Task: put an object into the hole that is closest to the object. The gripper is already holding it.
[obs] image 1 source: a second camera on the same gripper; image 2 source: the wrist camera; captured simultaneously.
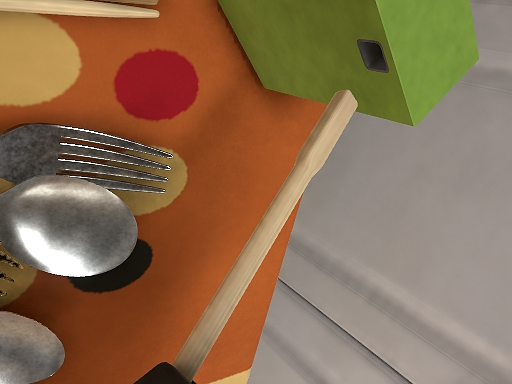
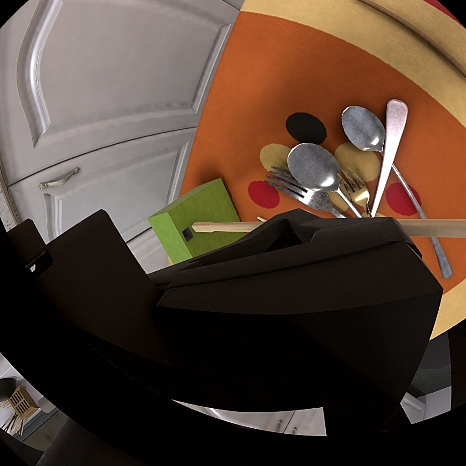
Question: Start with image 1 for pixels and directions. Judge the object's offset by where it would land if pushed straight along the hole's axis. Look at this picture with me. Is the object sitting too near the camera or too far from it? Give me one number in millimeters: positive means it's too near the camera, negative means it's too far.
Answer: -4.2 mm
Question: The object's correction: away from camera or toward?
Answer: Toward the camera.
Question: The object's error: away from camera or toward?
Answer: Away from the camera.
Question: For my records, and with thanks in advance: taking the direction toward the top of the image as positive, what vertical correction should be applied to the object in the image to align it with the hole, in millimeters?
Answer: +3.7 mm
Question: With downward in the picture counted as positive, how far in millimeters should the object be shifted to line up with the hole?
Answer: -3.7 mm
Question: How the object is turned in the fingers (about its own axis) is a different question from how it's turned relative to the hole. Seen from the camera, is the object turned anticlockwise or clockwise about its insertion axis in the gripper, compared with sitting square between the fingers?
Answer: Anticlockwise
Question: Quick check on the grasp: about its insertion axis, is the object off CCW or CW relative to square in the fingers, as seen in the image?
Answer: CCW
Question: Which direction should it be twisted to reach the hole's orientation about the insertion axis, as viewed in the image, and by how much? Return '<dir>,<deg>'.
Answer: clockwise,10
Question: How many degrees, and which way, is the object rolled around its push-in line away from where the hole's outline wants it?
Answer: 10° counterclockwise.
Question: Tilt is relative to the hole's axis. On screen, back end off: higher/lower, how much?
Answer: Lower, 11°
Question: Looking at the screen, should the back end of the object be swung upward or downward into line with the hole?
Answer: upward
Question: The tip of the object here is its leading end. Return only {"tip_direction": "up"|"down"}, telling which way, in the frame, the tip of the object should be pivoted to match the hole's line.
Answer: {"tip_direction": "down"}
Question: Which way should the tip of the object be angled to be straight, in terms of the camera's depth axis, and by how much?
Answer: Toward the camera, 11°
